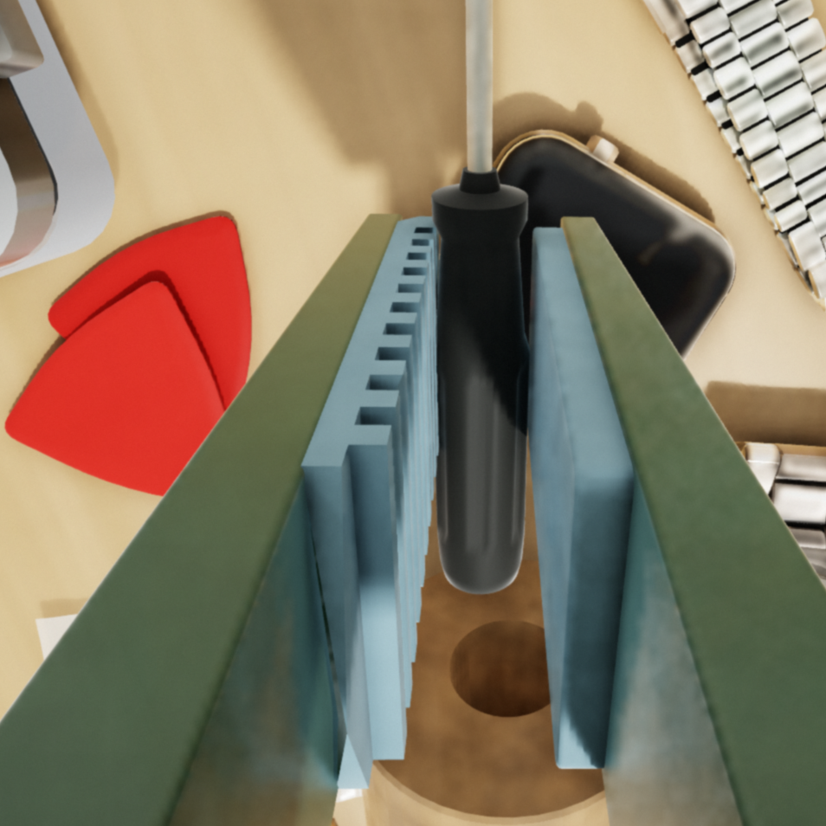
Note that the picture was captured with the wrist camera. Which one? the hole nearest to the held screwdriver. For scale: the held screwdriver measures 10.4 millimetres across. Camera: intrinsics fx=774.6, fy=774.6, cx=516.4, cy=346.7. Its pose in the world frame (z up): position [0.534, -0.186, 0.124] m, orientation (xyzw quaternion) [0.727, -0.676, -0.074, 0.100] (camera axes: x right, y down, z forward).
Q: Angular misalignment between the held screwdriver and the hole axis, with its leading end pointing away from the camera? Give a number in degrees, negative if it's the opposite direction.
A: 1.1
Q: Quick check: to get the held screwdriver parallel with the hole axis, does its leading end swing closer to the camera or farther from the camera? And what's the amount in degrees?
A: 1.1 degrees closer
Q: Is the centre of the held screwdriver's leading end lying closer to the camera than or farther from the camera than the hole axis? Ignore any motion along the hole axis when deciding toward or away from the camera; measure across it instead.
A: farther
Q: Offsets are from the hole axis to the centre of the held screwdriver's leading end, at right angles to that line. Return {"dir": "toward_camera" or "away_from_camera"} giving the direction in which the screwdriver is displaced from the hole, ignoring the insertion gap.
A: {"dir": "away_from_camera"}
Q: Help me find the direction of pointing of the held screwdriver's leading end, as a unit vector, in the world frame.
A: [-0.97, -0.06, -0.23]
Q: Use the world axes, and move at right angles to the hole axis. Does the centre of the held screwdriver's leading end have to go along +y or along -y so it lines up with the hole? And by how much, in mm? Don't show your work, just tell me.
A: 3 mm -y
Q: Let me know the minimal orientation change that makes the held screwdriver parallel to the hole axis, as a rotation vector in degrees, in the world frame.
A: [0, 1, 1]
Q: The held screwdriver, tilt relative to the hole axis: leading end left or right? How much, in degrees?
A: 1.1 degrees left
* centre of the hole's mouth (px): [508, 665]
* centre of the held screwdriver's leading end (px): [481, 572]
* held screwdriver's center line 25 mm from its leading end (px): [480, 398]
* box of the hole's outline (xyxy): [449, 620, 568, 717]
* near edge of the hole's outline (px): [511, 717]
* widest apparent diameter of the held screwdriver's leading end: 76 px
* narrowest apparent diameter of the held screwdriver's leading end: 55 px
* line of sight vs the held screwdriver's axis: 46.5 degrees
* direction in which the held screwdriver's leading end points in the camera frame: [-0.02, 0.89, 0.46]
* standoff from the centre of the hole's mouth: 11 mm
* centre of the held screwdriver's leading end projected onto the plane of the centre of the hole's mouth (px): [483, 635]
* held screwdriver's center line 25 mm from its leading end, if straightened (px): [475, 396]
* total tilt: 1.6 degrees
